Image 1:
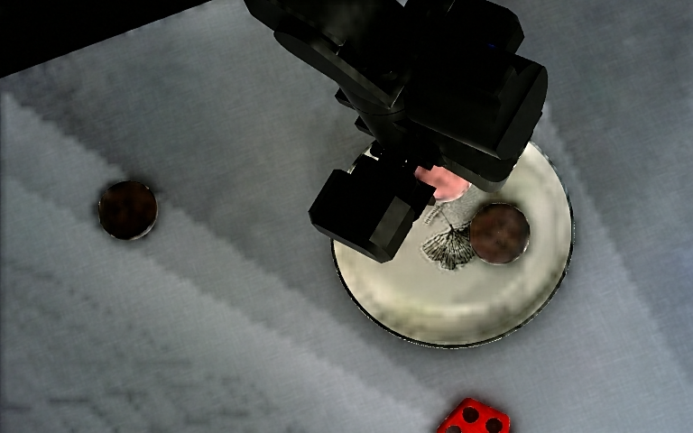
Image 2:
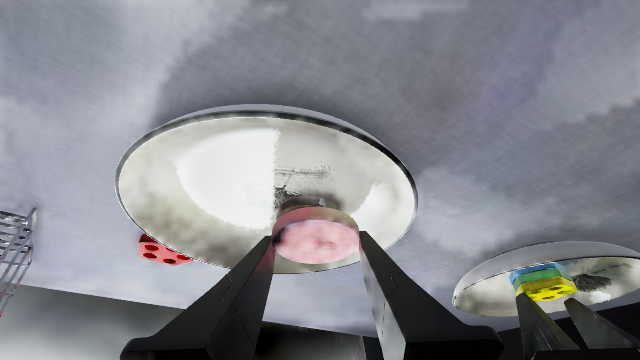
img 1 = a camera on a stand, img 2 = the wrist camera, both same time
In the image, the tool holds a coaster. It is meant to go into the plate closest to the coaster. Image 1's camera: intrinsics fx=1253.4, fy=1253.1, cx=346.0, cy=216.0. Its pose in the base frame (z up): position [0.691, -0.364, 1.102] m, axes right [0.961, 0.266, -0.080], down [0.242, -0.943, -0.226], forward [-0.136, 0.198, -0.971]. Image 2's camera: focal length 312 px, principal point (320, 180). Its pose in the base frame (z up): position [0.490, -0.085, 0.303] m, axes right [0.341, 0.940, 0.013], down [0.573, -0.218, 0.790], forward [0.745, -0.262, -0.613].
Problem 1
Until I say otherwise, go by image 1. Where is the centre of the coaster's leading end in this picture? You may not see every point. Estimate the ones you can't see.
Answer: (442, 172)

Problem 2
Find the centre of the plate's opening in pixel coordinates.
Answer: (451, 228)

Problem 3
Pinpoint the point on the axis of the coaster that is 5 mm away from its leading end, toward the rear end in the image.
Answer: (442, 170)

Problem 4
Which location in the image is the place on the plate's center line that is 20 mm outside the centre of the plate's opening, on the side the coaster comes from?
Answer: (451, 222)

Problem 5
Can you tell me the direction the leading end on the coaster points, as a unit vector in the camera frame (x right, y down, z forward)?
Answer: [0.13, 0.26, 0.96]

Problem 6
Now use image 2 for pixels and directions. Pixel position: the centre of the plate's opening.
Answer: (273, 221)

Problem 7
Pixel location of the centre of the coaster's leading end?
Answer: (315, 231)

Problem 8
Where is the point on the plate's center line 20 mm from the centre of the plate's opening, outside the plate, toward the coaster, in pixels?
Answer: (270, 251)

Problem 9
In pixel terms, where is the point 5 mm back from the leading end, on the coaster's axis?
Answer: (315, 239)

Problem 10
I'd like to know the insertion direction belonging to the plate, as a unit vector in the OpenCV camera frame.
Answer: [-0.01, -0.79, 0.61]

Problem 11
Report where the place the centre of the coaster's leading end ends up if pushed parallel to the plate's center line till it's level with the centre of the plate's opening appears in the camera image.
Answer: (315, 198)

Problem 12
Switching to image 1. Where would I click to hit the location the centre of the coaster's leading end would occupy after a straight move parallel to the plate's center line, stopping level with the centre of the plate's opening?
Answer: (443, 180)

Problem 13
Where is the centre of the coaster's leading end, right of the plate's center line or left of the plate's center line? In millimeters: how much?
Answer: Left, 5.2 mm

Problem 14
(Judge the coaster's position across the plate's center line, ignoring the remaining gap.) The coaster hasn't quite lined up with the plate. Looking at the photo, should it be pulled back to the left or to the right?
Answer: It should be pulled back to the right.

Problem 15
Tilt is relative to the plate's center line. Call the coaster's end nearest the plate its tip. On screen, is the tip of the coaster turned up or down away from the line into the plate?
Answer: down

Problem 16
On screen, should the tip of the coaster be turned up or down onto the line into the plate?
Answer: up

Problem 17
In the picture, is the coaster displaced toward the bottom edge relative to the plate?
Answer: No

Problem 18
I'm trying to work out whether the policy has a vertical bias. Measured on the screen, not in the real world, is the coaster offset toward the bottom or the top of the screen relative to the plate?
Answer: Top

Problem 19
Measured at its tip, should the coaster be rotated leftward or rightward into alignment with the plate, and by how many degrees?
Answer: Leftward, 3°
